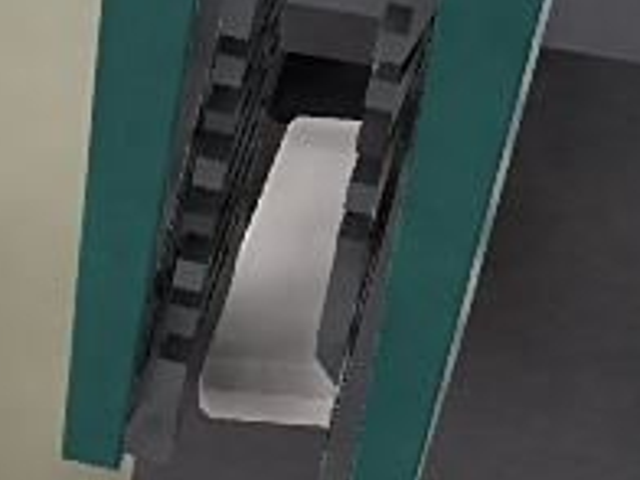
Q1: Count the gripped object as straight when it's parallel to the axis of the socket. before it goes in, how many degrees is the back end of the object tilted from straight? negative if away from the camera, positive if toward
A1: +5°
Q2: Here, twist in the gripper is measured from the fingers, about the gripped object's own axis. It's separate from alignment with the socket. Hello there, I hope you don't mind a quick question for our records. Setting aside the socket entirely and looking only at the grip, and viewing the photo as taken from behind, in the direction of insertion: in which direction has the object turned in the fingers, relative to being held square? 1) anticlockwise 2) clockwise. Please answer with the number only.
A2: 1
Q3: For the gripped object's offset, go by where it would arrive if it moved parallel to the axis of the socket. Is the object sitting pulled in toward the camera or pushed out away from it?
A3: Pushed out away from the camera, 2.8 mm.
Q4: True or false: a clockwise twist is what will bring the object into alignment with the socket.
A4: True
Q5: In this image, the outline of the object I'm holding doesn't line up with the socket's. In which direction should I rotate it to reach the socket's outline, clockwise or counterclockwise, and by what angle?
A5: Clockwise, 7°.
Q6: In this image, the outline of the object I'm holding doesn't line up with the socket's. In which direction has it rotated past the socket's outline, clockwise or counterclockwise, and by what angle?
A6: Counterclockwise, 7°.
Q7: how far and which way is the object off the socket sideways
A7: 2.4 mm right
